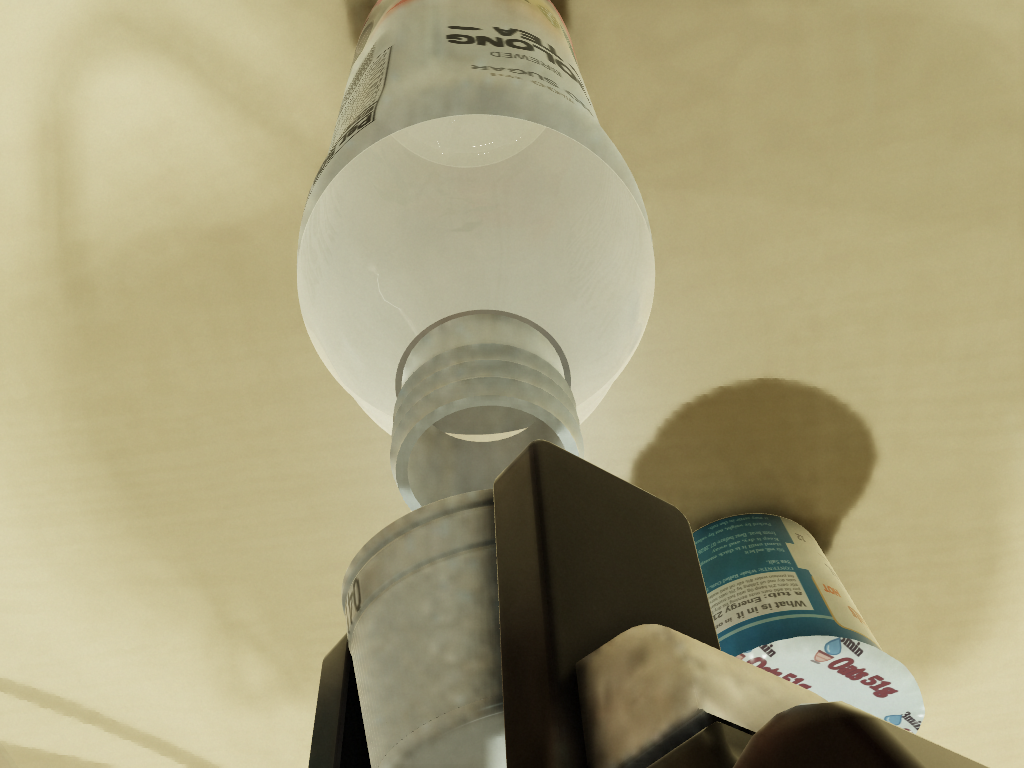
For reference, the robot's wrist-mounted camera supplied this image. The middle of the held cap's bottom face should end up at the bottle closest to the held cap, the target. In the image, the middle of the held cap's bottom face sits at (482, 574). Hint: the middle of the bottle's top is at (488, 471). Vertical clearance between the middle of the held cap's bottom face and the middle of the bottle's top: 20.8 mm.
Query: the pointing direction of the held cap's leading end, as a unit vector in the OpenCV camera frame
[-0.20, -0.70, 0.68]
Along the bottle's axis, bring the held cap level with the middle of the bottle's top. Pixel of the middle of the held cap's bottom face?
(477, 464)
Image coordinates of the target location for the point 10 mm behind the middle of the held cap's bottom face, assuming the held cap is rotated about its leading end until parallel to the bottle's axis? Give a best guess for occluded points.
(484, 640)
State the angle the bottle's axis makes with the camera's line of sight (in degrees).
38°
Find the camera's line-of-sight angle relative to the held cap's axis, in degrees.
57°
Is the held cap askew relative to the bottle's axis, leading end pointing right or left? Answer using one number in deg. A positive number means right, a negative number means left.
-8
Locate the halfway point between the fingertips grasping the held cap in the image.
(493, 582)
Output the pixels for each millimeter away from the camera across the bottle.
5.8
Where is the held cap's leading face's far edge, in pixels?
(482, 645)
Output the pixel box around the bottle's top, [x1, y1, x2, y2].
[395, 395, 580, 540]
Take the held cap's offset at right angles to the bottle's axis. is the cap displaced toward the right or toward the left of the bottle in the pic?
toward the left
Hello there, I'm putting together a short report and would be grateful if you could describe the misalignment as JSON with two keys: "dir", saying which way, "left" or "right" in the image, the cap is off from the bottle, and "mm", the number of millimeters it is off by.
{"dir": "left", "mm": 1}
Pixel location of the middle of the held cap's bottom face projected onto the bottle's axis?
(494, 582)
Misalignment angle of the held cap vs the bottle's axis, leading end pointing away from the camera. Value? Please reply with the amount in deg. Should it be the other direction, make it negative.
-13
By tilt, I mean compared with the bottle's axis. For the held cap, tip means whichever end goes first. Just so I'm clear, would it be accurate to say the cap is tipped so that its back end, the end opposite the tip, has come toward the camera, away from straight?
No
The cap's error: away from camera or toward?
Toward the camera.
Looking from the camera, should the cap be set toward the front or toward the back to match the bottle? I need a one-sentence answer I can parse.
It should be set toward the back.
